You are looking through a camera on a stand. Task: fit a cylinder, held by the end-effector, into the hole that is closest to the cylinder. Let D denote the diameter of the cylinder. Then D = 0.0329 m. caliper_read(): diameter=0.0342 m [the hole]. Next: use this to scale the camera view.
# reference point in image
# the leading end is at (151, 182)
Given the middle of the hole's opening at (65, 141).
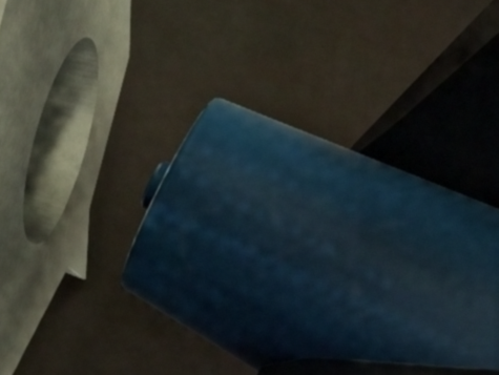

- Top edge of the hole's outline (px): (93, 40)
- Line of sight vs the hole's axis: 76 degrees
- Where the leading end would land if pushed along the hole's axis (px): (68, 158)
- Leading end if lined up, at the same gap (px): (153, 166)

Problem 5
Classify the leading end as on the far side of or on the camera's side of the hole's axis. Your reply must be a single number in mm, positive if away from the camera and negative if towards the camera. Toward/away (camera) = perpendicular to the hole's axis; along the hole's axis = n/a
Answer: 5.3

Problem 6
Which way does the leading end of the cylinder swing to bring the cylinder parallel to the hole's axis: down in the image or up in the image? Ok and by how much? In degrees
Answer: Down, 11 degrees

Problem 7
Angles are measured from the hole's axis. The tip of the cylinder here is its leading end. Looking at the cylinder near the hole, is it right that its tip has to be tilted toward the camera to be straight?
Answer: Yes

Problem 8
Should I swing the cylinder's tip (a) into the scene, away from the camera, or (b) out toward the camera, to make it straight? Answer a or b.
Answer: b
